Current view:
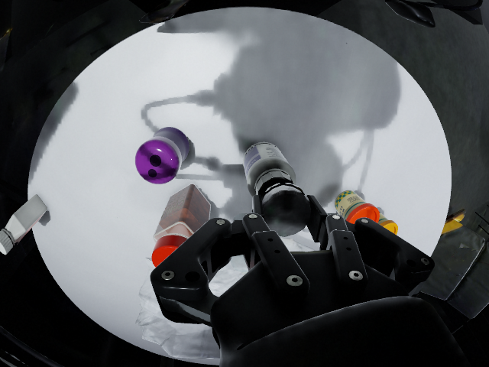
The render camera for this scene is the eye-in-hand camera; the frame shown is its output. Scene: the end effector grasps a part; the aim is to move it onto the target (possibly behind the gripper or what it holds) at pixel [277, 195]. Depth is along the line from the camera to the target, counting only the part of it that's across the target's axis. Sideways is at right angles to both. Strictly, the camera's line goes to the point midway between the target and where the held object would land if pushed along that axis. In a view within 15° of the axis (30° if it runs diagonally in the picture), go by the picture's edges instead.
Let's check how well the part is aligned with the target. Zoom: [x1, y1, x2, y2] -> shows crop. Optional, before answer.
[250, 160, 350, 260]
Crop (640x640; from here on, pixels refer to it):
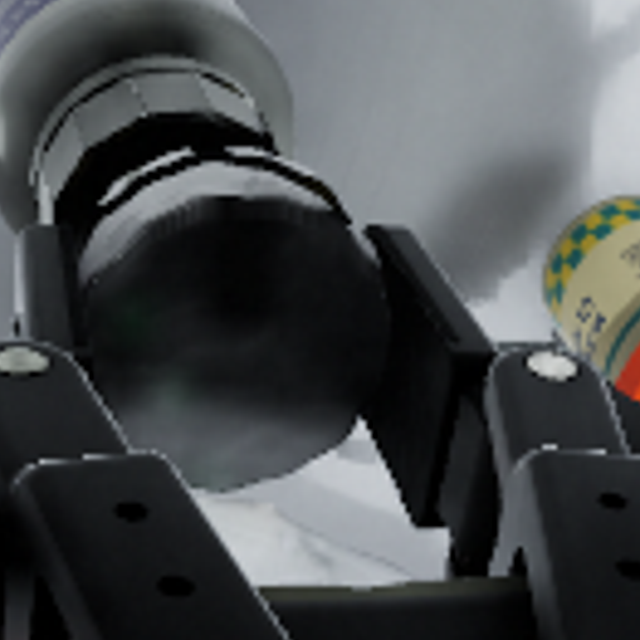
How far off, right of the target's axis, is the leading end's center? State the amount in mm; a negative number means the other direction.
+0.8
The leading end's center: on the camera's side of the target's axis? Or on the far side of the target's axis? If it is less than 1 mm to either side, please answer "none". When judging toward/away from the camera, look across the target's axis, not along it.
Far side
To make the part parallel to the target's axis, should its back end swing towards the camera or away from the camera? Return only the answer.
Away
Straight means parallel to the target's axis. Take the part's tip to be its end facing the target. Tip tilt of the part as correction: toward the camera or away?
As correction, the tip should be tilted 11° toward the camera.
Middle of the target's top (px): (176, 225)
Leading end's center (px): (213, 299)
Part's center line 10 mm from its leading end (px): (228, 332)
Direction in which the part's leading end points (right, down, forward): [0.00, -0.29, 0.96]
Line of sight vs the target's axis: 33 deg
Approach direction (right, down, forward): [-0.07, -0.45, 0.89]
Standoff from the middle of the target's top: 13.1 mm
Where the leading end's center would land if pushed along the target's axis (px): (190, 245)
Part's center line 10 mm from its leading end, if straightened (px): (232, 344)
